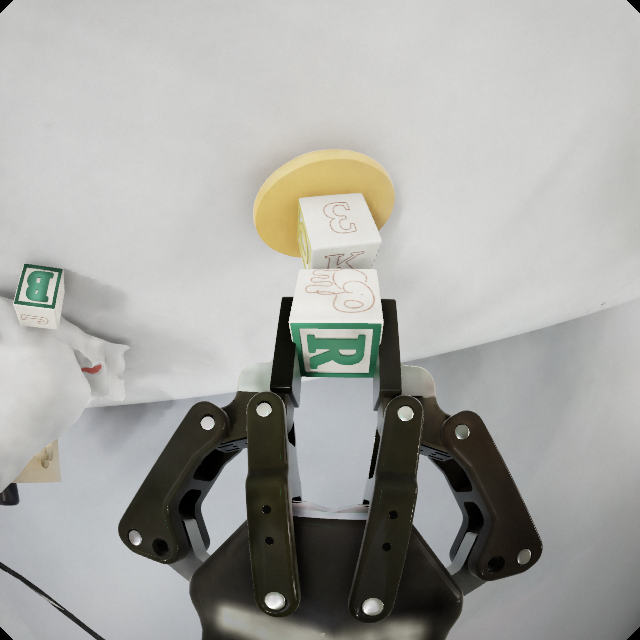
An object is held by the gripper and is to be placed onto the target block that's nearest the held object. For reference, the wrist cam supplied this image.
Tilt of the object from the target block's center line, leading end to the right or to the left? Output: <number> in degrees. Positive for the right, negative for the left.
10

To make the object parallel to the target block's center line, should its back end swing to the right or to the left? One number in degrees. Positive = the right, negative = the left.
10

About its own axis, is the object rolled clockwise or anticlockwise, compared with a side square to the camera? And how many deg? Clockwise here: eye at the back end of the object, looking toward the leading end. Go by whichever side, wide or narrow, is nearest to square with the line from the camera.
2° anticlockwise

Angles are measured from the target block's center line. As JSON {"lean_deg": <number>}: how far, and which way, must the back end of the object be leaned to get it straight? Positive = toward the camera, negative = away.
{"lean_deg": -27}

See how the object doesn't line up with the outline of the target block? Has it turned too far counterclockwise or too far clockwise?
counterclockwise

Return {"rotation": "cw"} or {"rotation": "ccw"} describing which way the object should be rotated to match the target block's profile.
{"rotation": "cw"}

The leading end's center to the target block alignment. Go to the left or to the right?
right

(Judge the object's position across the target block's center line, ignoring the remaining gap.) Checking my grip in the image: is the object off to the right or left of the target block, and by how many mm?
Left, 5.9 mm

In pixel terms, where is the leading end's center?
(338, 297)

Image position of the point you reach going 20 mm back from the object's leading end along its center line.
(337, 332)

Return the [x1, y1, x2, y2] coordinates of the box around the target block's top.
[308, 240, 383, 287]

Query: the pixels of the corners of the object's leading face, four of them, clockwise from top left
(299, 267), (376, 267), (372, 323), (305, 323)

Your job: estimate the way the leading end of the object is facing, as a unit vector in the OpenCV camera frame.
[0.07, -0.69, 0.72]

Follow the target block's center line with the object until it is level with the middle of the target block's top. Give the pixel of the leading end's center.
(330, 268)
